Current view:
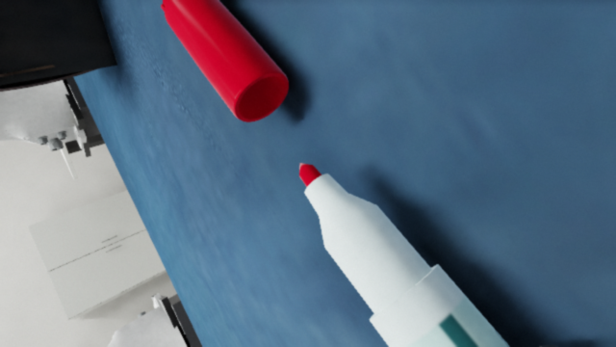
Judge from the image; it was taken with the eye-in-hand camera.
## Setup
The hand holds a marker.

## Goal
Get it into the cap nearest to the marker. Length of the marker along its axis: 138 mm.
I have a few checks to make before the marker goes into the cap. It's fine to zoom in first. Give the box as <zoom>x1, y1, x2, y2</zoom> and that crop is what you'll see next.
<zoom>110, 0, 430, 320</zoom>
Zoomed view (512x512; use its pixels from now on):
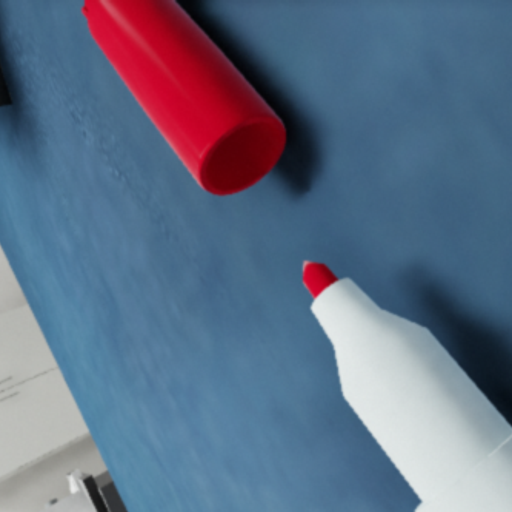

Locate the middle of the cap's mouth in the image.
(244, 158)

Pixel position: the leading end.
(303, 260)

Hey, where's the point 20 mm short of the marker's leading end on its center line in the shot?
(393, 372)

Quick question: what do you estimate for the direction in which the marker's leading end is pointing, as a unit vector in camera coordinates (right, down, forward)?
[-0.59, -0.73, 0.35]

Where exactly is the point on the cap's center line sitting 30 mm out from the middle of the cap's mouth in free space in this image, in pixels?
(355, 296)

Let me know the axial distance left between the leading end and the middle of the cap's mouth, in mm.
22.5

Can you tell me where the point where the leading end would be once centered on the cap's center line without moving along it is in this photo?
(324, 258)

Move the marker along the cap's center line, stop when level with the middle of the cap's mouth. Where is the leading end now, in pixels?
(221, 155)

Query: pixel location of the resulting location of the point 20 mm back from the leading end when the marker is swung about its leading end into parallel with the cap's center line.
(391, 373)

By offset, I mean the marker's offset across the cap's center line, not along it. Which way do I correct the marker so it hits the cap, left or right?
right

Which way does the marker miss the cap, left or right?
left

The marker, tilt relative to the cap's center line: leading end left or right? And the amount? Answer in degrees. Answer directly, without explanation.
1 deg left

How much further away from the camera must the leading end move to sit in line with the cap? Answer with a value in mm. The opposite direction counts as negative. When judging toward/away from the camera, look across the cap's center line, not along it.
+4.3
